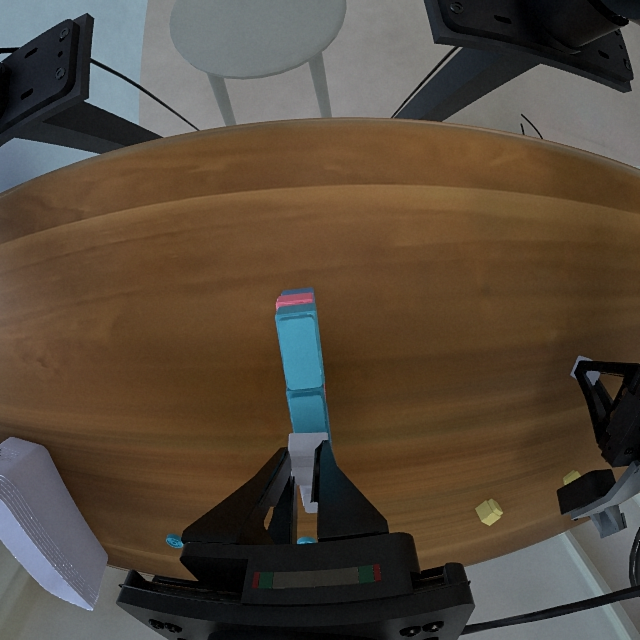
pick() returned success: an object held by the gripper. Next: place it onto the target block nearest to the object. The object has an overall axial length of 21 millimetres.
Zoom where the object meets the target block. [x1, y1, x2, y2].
[220, 360, 370, 510]
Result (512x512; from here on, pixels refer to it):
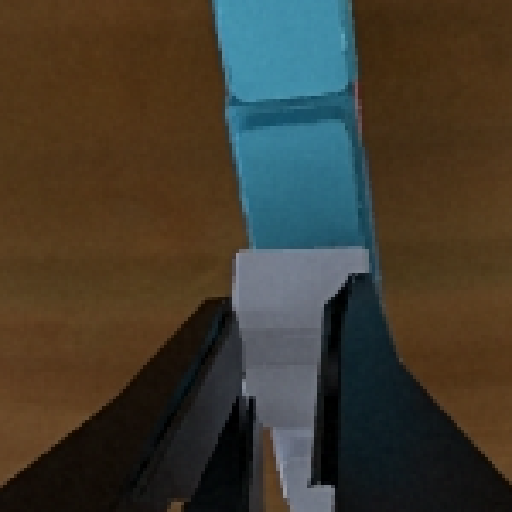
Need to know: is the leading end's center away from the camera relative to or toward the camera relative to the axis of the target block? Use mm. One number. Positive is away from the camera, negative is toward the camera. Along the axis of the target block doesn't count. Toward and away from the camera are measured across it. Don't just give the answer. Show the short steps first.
Leading end at (305, 288), target block at (305, 225)
Gap along the axis ≈ 6.3 mm
Pushed straight on, it lands at (304, 263)
Its miss has a component of 38.7 px away from the camera
Scale that way ≈ 4.93 px/mm
Offset = 38.7 / 4.93 = 7.8 mm
So: 7.8
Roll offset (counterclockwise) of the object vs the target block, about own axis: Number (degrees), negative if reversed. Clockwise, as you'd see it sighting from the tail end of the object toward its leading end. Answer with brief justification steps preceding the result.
Across its leading end, its midline runs from (241, 289) to (369, 286)
Matched to the target block, that would run from (241, 292) to (368, 283)
So it's rolled about 4° clockwise
So: -4
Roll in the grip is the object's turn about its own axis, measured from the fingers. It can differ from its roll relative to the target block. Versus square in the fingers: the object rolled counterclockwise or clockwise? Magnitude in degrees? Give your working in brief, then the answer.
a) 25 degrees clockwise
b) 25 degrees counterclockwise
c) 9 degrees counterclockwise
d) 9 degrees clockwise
Across its leading end, its midline runs from (241, 289) to (369, 286)
Square in the fingers, that would run from (242, 295) to (368, 279)
So it's rolled about 9° clockwise
So: d
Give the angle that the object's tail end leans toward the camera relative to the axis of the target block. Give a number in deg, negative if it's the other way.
-12
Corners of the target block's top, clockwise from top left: (231, 131), (348, 118), (372, 308), (267, 318)
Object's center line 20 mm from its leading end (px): (305, 393)
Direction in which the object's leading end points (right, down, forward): [-0.02, -0.50, 0.86]
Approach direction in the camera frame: [-0.03, -0.31, 0.95]
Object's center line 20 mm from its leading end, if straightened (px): (306, 375)
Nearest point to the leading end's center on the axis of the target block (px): (305, 249)
